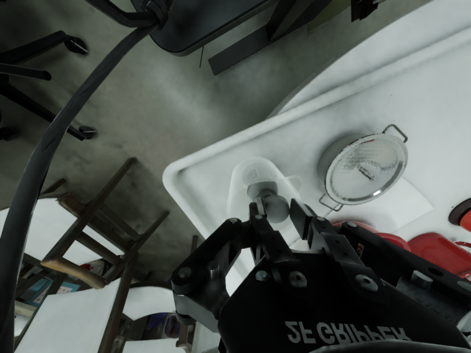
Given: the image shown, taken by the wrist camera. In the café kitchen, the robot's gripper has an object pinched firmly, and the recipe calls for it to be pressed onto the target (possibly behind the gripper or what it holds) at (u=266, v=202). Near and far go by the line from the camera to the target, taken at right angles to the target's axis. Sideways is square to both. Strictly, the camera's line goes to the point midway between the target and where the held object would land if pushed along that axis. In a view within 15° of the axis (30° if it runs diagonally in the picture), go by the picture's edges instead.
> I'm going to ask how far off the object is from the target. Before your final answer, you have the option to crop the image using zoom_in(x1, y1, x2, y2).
zoom_in(200, 140, 300, 240)
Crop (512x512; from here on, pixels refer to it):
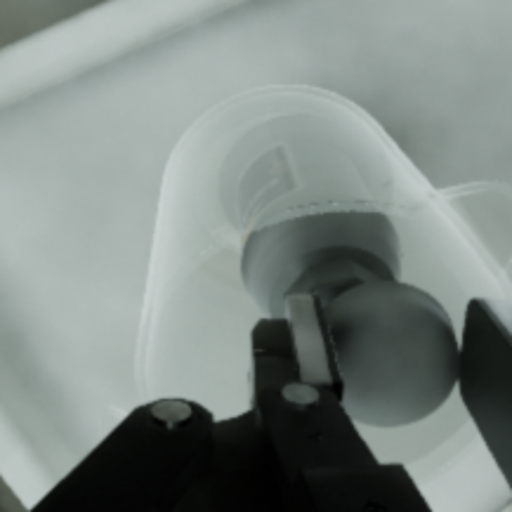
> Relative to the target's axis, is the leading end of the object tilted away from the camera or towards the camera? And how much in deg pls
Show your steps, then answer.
If it were straight, the object would be seen about 41° from end-on
It's seen about 30° from end-on
Its rear end leans 41 - 30 = 11° towards the camera, so its leading end points away from the camera
Final answer: away, 11°
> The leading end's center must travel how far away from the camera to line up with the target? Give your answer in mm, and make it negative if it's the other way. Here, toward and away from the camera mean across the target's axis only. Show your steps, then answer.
Leading end at [381, 347], target at [340, 321]
Gap along the axis ≈ 14.7 mm
Pushed straight on, it lands at [365, 305]
Its miss has a component of 7.4 px towards the camera
Scale that way ≈ 3.61 px/mm
Offset = 7.4 / 3.61 = 2.0 mm
Final answer: 2.0
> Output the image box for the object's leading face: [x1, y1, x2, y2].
[308, 280, 455, 411]
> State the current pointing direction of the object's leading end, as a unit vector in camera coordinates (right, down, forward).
[0.04, -0.30, 0.95]
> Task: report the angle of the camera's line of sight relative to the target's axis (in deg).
39°
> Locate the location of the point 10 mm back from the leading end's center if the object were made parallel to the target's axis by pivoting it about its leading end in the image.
[394, 380]
